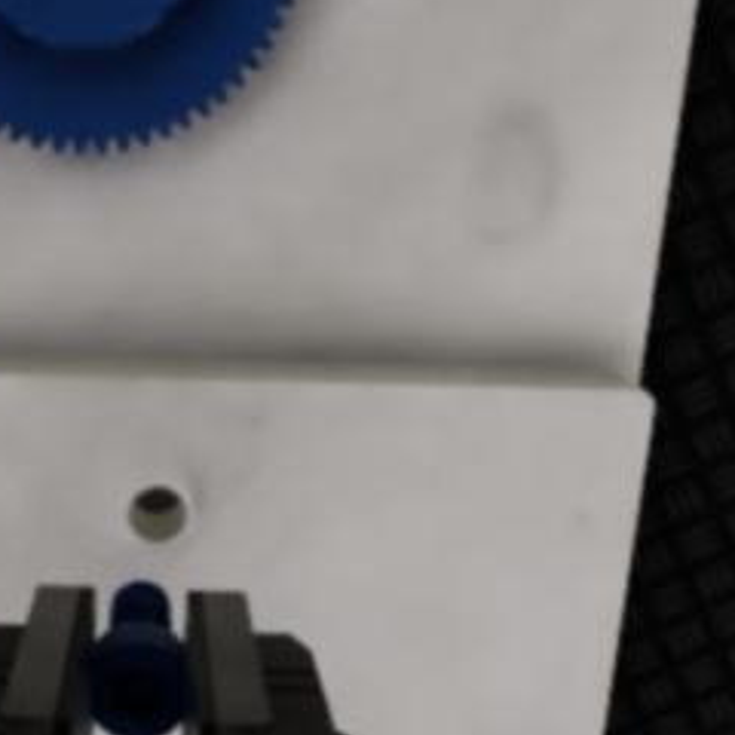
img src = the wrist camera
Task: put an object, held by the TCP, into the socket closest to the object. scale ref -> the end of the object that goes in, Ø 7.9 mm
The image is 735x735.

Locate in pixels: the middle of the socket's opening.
(157, 515)
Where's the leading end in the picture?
(140, 606)
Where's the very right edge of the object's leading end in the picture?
(170, 606)
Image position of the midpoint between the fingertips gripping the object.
(137, 689)
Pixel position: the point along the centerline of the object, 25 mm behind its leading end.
(138, 684)
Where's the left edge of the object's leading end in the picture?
(110, 607)
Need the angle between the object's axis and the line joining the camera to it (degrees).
21 deg
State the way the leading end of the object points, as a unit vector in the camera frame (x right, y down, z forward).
[0.00, -0.29, 0.96]
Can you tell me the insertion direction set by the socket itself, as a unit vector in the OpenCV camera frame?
[-0.01, -0.33, 0.94]
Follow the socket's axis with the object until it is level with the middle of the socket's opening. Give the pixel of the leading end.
(140, 526)
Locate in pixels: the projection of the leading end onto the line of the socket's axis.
(160, 594)
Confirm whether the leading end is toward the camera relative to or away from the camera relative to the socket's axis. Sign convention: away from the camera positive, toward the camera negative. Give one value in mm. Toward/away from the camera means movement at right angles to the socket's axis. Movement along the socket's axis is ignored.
1.8
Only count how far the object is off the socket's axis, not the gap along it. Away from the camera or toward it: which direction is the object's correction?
Toward the camera.
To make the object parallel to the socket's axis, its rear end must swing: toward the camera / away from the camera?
away
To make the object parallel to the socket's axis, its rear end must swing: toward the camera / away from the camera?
away
